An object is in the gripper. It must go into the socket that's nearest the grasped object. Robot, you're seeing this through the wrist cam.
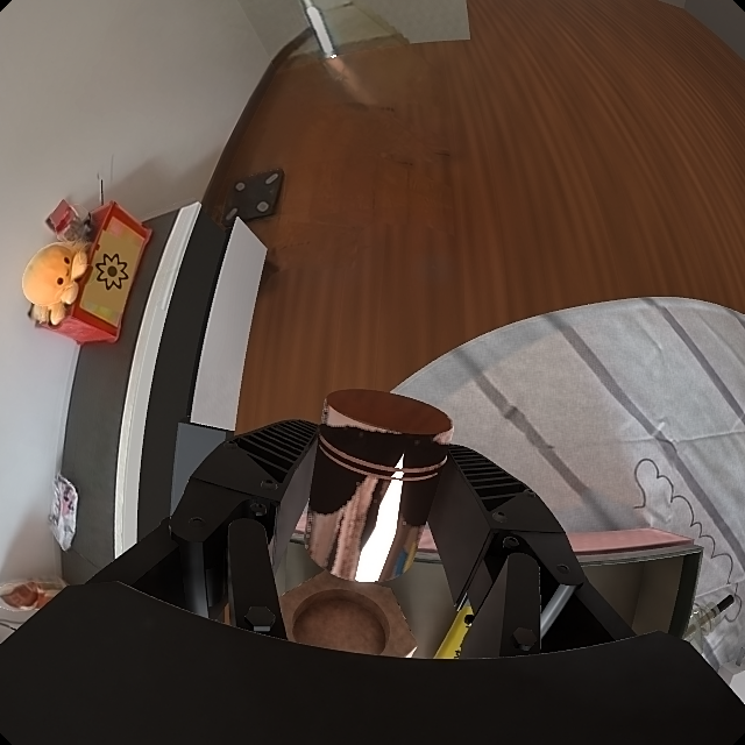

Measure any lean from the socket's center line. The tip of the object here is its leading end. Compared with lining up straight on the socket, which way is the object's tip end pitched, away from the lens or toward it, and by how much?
Toward the lens, 9°

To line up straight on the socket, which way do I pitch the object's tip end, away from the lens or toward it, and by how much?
Away from the lens, 9°

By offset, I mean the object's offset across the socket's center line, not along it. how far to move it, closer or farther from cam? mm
closer, 7.1 mm

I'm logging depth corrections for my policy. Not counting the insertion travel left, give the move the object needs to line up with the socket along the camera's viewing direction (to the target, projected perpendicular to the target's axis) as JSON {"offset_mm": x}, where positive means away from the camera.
{"offset_mm": -7.1}

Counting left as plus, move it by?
0.8 mm

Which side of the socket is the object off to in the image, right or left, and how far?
Right, 0.8 mm

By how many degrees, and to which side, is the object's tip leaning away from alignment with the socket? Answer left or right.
2 degrees, left

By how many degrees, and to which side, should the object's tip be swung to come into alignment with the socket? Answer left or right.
2 degrees, right

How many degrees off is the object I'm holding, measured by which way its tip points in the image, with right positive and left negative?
-2°
